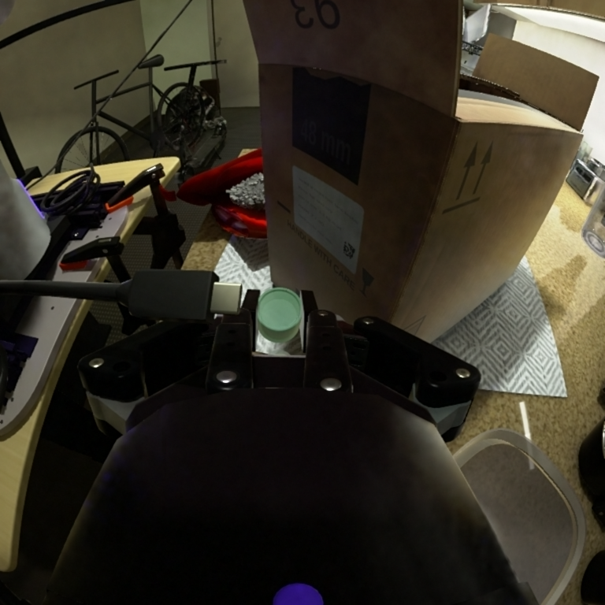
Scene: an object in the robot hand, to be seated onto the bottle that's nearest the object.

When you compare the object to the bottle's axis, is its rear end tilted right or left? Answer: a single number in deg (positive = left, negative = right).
-2
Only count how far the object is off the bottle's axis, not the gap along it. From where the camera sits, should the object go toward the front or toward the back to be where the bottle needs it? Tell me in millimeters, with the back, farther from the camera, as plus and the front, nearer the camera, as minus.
-8.3 mm
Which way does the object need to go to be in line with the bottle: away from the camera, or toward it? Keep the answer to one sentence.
It needs to go toward the camera.
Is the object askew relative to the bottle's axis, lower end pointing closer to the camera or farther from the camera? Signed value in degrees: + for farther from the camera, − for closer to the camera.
12
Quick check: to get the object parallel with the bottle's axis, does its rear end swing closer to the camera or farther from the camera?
farther
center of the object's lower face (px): [278, 323]
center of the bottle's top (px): [278, 362]
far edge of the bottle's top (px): [277, 349]
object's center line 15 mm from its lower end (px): [279, 312]
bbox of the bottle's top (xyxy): [264, 349, 293, 375]
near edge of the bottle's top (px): [279, 375]
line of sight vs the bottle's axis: 26°
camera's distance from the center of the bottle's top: 19.9 cm
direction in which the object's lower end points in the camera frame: [-0.10, 0.43, 0.90]
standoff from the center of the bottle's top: 35.0 mm
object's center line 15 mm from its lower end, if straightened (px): [277, 307]
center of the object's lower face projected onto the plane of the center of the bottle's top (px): [280, 351]
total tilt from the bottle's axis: 12°
